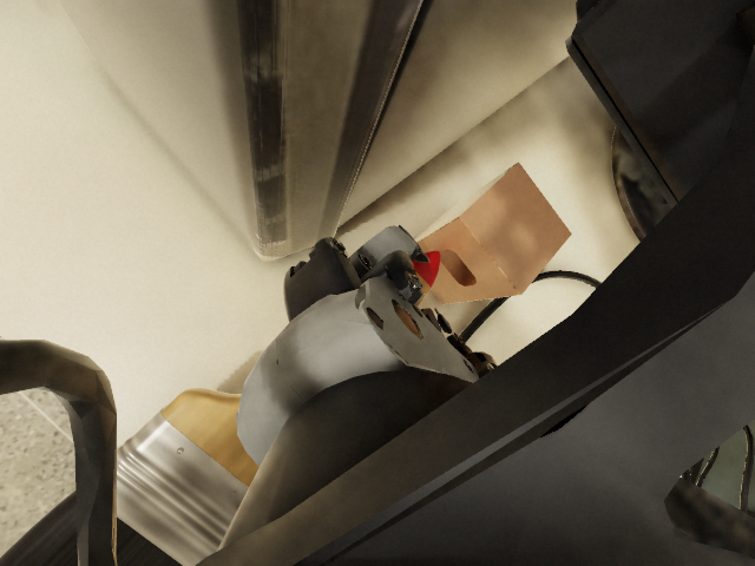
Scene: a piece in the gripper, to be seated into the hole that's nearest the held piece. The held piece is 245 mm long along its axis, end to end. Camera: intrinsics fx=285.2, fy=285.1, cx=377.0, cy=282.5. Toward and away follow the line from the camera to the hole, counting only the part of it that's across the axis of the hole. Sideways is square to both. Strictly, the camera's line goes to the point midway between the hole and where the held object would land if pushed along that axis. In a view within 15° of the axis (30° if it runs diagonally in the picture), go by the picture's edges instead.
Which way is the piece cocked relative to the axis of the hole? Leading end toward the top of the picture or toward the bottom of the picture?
up
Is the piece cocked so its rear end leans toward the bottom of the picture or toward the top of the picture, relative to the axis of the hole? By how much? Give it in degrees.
down, 5 degrees
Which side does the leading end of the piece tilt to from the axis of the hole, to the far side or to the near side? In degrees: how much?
0 degrees
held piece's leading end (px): (438, 252)
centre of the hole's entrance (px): (456, 268)
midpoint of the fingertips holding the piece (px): (398, 295)
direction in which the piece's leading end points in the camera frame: [0.64, -0.69, 0.33]
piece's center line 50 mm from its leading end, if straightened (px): (385, 302)
